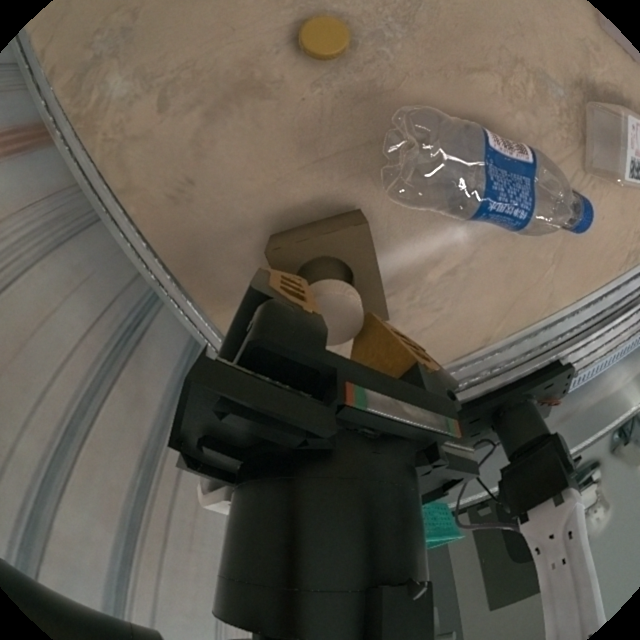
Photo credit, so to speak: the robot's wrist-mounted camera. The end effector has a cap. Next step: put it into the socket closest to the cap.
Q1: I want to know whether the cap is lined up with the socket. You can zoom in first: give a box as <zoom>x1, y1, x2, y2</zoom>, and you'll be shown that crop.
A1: <zoom>290, 220, 430, 360</zoom>
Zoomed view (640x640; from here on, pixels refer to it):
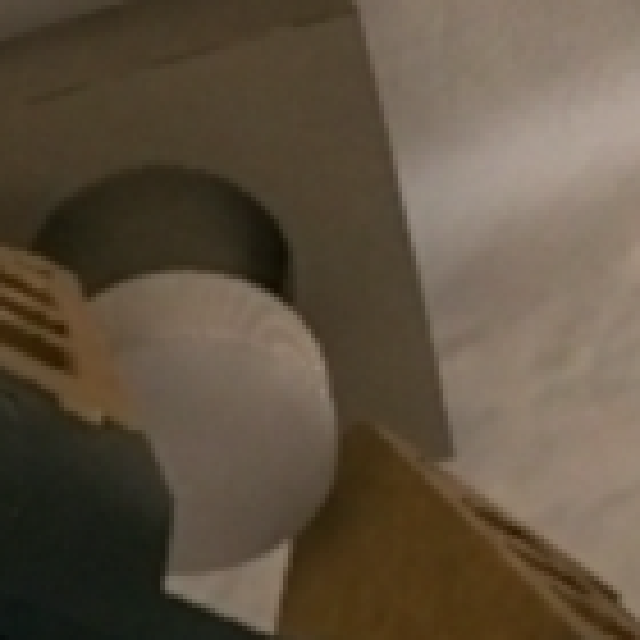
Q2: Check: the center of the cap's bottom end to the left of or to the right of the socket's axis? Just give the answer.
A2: Right
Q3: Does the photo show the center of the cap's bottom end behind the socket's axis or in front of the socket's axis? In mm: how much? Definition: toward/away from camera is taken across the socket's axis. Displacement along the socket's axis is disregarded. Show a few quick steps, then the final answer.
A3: Leading end at (181, 399), socket at (159, 291)
Gap along the axis ≈ 19.6 mm
Pushed straight in, it lands at (173, 318)
Its miss has a component of 28.9 px away from the viewer
Scale that way ≈ 6.42 px/mm
Offset = 28.9 / 6.42 = 4.5 mm
Answer: Behind, 4.5 mm
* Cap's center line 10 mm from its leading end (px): (185, 447)
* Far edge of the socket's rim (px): (170, 404)
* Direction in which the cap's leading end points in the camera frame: [-0.01, -0.59, 0.81]
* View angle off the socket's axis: 29 deg
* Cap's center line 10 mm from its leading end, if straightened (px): (186, 447)
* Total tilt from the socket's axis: 1 deg
